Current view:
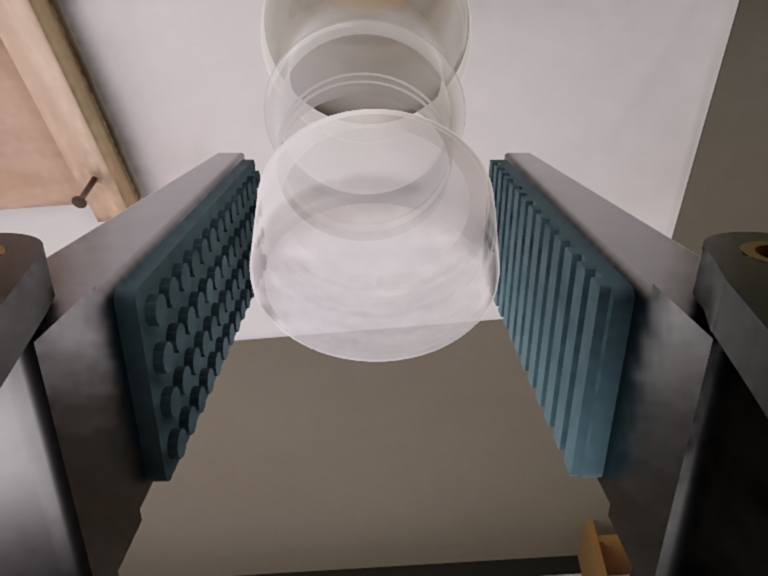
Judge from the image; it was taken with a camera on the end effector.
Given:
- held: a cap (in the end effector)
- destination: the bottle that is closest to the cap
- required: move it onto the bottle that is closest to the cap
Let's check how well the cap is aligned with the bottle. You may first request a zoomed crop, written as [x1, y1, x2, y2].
[200, 20, 600, 420]
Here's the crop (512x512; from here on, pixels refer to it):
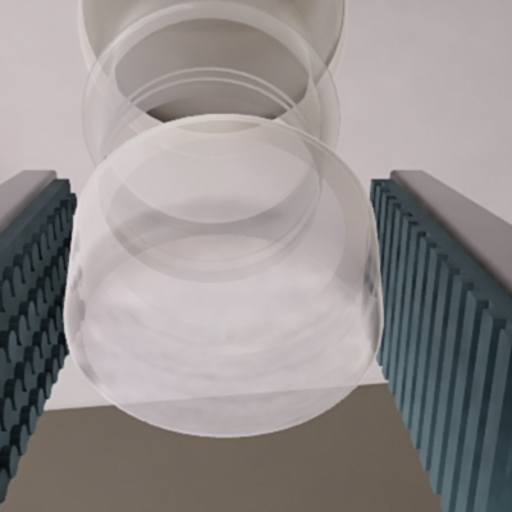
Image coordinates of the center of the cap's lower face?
(225, 243)
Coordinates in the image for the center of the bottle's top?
(210, 187)
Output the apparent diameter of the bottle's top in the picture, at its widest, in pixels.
225
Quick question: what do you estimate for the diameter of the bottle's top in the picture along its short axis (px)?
191
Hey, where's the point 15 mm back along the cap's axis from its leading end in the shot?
(224, 316)
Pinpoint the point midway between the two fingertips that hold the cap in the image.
(223, 254)
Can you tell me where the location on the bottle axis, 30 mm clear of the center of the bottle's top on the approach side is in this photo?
(206, 326)
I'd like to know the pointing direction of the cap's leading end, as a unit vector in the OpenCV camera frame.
[0.00, -0.72, 0.69]
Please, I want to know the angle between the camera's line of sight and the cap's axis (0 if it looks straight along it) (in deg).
39
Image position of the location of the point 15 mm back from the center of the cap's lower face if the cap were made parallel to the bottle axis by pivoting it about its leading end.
(225, 314)
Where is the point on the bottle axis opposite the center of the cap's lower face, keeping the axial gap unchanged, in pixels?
(209, 225)
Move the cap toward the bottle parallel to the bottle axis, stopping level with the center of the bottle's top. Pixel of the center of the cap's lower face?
(225, 204)
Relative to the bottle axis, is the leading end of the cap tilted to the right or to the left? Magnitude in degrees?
1° right
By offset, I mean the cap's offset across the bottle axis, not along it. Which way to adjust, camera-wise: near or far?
Near.
